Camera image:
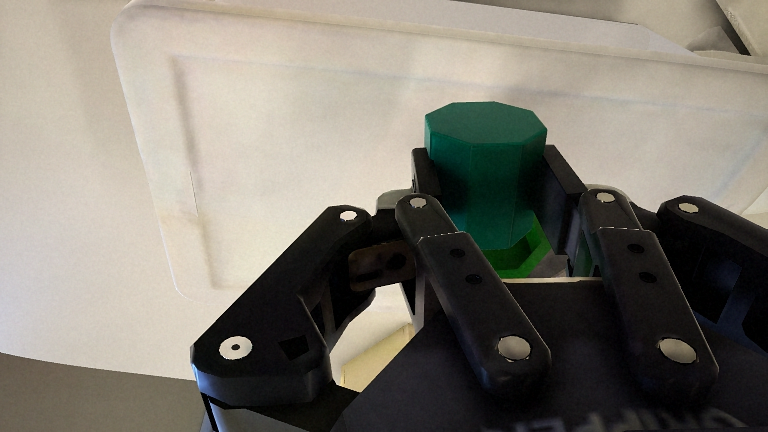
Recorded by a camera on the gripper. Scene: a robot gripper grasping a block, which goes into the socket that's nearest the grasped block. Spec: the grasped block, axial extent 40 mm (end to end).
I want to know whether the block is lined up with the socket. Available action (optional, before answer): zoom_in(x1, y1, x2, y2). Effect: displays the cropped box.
zoom_in(320, 90, 590, 360)
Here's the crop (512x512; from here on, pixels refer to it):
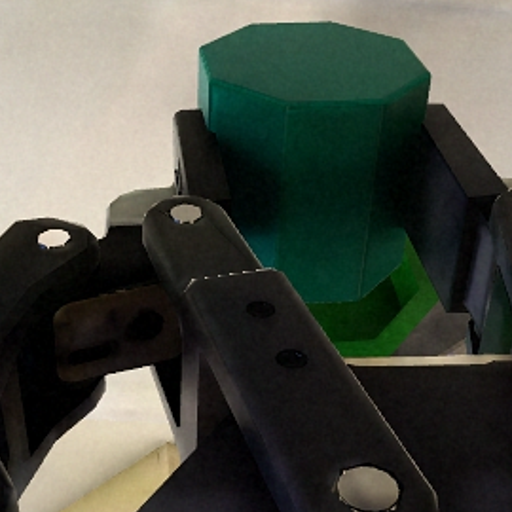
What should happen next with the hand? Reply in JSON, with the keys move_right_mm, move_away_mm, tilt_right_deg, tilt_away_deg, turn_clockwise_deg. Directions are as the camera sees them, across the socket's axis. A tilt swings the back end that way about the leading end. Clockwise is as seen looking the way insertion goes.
{"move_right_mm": 3.4, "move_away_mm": 0.2, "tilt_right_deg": 1, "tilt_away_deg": -11, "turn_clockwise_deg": 0}
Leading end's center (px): (294, 248)
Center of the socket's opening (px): (310, 266)
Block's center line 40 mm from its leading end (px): (311, 56)
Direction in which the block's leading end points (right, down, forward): [0.03, 0.84, 0.55]
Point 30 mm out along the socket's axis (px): (324, 149)
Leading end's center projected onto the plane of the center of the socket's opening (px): (293, 264)
